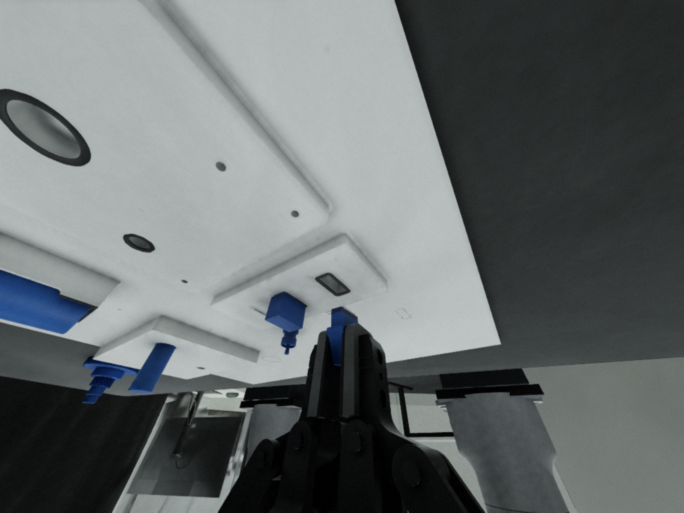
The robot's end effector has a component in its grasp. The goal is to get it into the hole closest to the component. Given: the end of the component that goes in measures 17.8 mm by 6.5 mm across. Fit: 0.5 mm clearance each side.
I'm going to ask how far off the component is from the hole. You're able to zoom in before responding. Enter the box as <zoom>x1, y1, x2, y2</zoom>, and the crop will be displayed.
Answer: <zoom>300, 250, 400, 350</zoom>
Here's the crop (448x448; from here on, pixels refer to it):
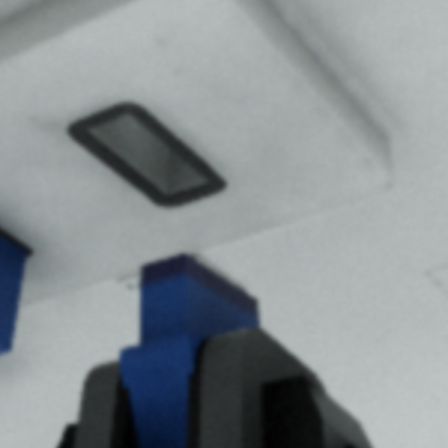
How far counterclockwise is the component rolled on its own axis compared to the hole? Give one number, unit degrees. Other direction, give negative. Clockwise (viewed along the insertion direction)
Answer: -1
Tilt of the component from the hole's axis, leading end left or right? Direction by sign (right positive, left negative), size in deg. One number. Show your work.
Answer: Leading end at (201, 283)
10 mm back along its center line: (203, 363)
If it were straight, that would be at (200, 361)
The difference has a component of 2.9 px right
At about 8.4 px/mm, that's 2.9 / 8.4 = 0.3 mm
Its tail end leans asin(0.3 / 10) = 2° that way, so its leading end points left
Answer: -2
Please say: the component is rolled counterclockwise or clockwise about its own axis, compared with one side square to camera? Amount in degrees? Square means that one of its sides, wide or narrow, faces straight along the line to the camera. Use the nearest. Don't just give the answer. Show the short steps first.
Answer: Across its leading end, its midline runs from (180, 289) to (223, 277)
Square to the camera, that would run from (176, 284) to (227, 283)
So it's rolled about 32° counterclockwise
Answer: Counterclockwise, 32°
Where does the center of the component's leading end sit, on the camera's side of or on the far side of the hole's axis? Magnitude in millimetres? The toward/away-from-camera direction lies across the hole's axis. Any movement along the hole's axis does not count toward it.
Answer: Far side, 3.7 mm
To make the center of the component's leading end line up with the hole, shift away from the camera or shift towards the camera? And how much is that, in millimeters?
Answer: Towards, 3.7 mm
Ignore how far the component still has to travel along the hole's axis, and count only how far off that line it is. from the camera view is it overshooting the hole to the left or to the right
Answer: to the right
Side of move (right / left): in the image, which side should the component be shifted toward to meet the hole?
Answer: Left
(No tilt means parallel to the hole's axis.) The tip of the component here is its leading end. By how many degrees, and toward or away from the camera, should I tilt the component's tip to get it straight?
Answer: 5 degrees, away from the camera.
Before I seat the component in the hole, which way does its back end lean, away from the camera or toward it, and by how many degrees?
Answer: Away from the camera, by 5 degrees.
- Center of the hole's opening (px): (149, 158)
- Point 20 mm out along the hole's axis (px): (141, 297)
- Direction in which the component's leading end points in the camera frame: [-0.01, -0.79, 0.61]
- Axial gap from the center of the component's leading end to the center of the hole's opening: 16.1 mm
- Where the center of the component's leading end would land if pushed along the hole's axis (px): (203, 176)
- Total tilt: 5°
